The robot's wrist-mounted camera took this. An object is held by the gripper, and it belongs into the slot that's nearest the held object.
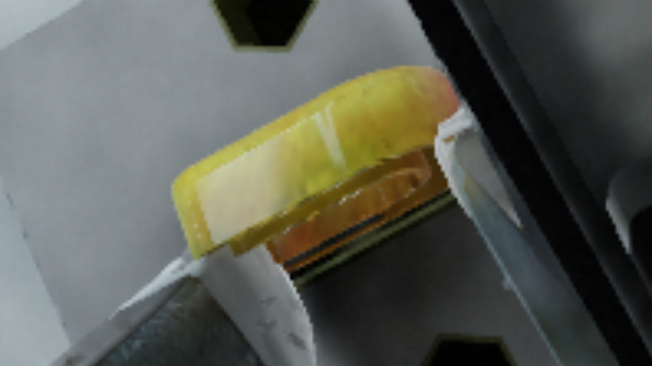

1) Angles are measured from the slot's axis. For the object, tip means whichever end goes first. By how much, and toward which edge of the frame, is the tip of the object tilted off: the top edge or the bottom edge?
11° toward the bottom edge
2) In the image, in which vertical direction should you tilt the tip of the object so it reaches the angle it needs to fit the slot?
Up
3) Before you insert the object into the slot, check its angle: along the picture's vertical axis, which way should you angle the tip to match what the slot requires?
Up
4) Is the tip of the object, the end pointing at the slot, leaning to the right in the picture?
Yes
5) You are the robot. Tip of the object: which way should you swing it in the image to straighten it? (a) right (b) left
b
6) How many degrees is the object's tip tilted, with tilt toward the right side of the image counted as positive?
10°
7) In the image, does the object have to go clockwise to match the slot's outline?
No.
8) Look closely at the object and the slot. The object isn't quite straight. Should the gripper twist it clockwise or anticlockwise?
anticlockwise
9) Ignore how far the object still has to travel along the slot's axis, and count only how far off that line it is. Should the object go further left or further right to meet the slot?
left
